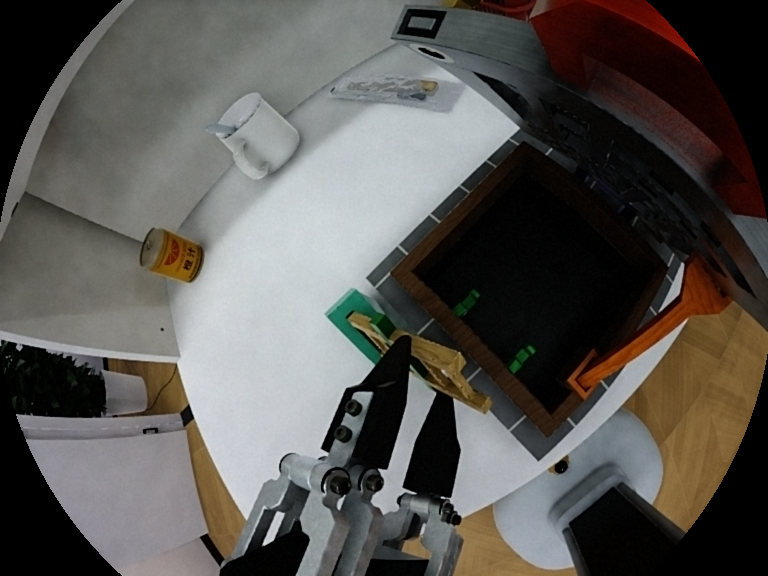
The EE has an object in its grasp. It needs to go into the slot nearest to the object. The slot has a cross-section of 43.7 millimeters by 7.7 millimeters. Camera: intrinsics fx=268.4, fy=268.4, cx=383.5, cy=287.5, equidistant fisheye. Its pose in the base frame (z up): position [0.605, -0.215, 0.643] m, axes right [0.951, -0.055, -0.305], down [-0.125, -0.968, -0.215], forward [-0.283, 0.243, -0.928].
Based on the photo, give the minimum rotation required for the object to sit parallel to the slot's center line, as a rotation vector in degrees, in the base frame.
[-3, -10, -2]

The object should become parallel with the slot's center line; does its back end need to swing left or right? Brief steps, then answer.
Leading end at (370, 336)
50 mm back along its center line: (416, 360)
If it were straight, that would be at (400, 359)
The difference has a component of 16.8 px right
At about 1.79 px/mm, that's 16.8 / 1.79 = 9.4 mm
Its back end leans asin(9.4 / 50) = 11° that way, so its leading end points left
=> Left

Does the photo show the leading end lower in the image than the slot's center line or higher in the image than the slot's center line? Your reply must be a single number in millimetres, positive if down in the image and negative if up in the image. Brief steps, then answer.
Leading end at (370, 336), slot at (369, 334)
Gap along the axis ≈ 10.5 mm
Pushed straight in, it lands at (365, 333)
Its miss has a component of 1.9 px up in the image
Scale that way ≈ 1.37 px/mm
Offset = 1.9 / 1.37 = 1.4 mm
=> -1.4

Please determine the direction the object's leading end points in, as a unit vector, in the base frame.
[-0.72, 0.33, -0.61]

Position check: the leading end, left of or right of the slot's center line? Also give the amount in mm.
Left, 3.0 mm

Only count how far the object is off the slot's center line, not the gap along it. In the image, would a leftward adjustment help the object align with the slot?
No

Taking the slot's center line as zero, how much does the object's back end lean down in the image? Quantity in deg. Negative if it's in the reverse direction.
2

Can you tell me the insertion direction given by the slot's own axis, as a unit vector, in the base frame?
[-0.59, 0.31, -0.75]

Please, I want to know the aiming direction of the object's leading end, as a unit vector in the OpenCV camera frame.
[-0.52, -0.09, 0.85]

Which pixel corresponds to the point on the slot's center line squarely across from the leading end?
(374, 338)
